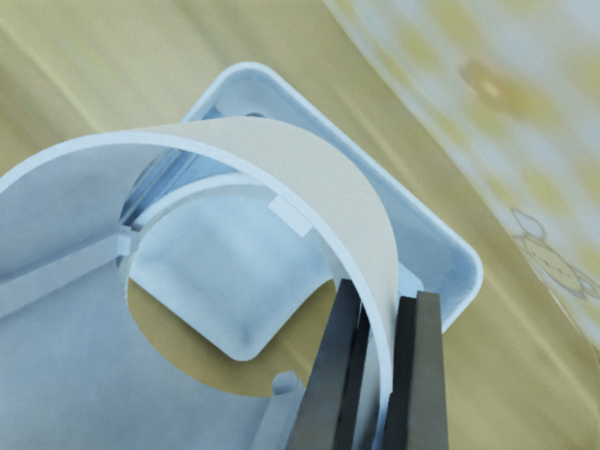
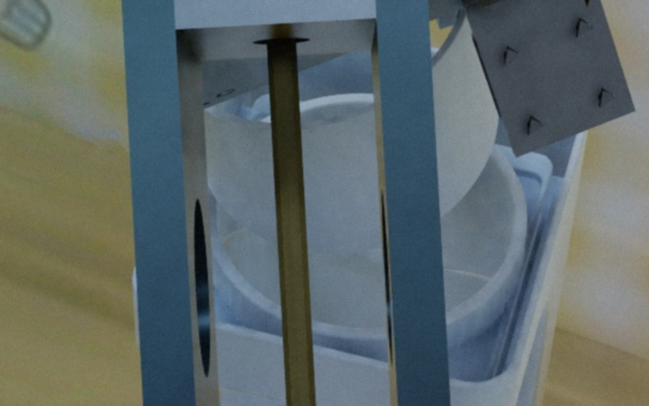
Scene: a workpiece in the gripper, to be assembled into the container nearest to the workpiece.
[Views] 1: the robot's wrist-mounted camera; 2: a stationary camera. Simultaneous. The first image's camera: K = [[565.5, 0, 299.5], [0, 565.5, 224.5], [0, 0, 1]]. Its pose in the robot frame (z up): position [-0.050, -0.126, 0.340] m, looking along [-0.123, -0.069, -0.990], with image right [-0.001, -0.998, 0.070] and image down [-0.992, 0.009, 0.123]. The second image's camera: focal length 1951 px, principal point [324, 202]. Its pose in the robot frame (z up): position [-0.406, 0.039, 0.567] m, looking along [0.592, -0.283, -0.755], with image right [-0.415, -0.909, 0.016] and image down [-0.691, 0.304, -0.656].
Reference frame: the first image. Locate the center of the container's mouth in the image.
[252, 306]
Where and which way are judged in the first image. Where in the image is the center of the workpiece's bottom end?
[247, 267]
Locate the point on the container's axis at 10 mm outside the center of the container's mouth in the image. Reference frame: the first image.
[252, 315]
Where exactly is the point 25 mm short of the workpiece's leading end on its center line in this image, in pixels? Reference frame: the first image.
[218, 299]
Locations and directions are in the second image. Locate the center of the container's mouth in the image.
[371, 186]
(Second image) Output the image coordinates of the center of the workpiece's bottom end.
[345, 118]
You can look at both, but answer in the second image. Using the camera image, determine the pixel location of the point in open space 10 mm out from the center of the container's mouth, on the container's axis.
[372, 161]
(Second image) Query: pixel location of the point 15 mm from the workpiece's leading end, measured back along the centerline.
[336, 88]
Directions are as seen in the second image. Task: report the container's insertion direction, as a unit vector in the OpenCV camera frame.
[-0.02, 0.66, 0.75]
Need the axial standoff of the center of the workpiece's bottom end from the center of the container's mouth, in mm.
13.3
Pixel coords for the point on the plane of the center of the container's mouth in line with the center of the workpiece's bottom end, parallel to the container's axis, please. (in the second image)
[344, 151]
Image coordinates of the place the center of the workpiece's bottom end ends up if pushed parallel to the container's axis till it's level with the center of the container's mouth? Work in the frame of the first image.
[248, 259]
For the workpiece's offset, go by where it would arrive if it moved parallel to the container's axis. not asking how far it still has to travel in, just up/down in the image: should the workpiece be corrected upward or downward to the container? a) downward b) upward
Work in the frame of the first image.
a
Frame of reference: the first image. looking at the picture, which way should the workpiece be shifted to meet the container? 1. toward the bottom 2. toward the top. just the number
1
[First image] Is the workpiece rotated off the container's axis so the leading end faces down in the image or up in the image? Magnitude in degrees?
6° up
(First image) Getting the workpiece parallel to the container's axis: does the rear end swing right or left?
Right
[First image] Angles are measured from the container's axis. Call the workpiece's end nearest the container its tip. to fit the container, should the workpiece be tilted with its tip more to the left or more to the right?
left
